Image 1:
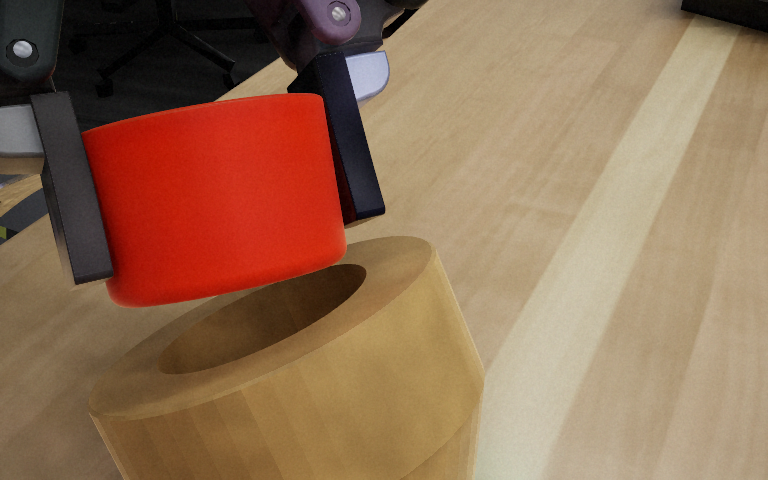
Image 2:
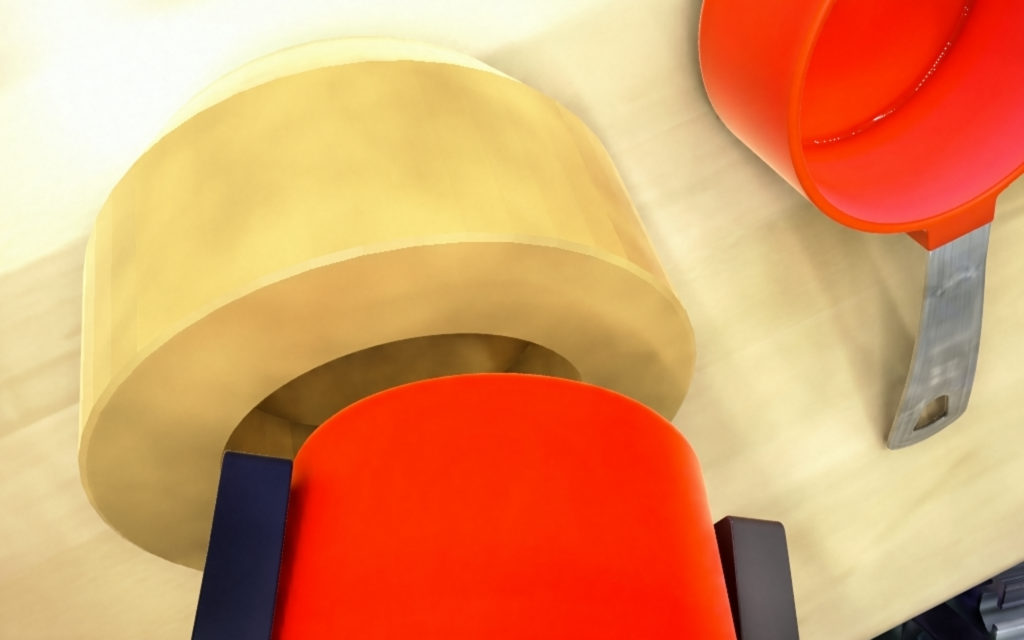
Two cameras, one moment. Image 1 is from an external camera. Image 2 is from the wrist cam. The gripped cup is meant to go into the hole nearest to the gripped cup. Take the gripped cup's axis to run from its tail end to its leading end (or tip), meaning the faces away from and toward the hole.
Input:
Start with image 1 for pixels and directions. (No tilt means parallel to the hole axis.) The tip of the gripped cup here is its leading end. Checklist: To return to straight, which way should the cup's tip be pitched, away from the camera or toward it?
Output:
The tip should be pitched 7° away from the camera.
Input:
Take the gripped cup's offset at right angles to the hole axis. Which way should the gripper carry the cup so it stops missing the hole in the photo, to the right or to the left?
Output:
It should carry it to the right.
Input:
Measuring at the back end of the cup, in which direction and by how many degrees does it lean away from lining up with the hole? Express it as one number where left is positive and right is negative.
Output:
-13°
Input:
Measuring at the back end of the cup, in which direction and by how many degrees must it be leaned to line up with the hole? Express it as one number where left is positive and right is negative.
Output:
+13°
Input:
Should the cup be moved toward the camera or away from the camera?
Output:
away from the camera
